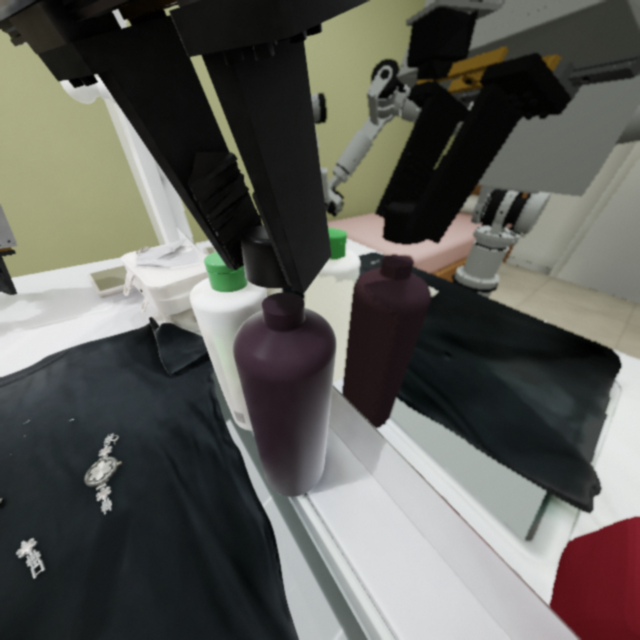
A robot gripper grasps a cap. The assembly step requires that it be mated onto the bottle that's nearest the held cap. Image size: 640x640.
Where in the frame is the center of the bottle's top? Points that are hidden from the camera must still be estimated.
x=283, y=303
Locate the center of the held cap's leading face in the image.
x=277, y=275
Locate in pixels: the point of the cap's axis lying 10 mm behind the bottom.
x=276, y=257
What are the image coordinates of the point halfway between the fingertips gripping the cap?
x=277, y=260
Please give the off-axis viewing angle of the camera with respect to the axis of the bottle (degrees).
57°
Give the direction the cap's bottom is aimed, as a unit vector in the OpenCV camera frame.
[-0.05, 0.83, 0.56]
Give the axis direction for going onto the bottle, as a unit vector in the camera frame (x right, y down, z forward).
[-0.03, 0.80, 0.60]
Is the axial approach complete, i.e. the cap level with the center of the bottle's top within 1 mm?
no
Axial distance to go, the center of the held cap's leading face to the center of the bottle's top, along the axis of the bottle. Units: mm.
18.9 mm
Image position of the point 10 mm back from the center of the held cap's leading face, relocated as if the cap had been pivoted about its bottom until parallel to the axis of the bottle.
x=275, y=258
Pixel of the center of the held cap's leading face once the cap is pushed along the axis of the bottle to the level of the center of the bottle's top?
x=279, y=303
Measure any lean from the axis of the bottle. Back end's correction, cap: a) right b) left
b
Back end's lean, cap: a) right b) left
a
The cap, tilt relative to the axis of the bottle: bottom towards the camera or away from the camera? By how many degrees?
towards, 3°
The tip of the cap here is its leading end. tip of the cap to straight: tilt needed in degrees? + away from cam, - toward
+3°
